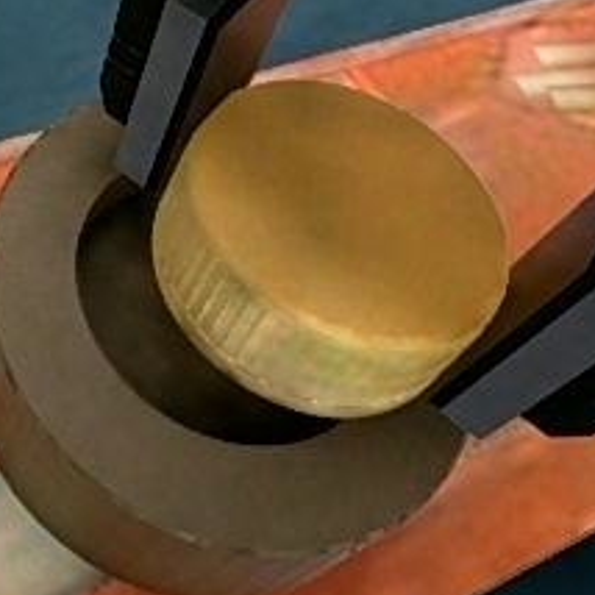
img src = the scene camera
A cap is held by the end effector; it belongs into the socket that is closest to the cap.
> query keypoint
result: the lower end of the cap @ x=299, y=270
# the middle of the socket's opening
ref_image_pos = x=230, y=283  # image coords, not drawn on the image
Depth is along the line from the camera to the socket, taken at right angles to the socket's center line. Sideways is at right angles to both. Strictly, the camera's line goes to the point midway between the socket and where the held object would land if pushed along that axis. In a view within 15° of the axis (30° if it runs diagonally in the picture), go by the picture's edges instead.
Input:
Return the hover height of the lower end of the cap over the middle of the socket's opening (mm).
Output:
3.2
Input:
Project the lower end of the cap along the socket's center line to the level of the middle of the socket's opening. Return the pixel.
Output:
x=291, y=281
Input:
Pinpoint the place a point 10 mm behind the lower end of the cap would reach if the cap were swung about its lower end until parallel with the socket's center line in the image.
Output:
x=327, y=234
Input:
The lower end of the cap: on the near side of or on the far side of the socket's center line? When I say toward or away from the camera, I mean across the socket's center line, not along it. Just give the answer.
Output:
far side
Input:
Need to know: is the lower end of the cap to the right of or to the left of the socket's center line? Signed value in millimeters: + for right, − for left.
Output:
5.9
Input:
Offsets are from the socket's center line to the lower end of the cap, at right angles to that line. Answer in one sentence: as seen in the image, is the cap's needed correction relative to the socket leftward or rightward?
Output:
Its needed correction is leftward.
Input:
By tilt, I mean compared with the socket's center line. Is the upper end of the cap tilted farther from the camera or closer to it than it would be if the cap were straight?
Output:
farther
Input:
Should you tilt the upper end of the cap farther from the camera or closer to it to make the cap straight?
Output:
closer
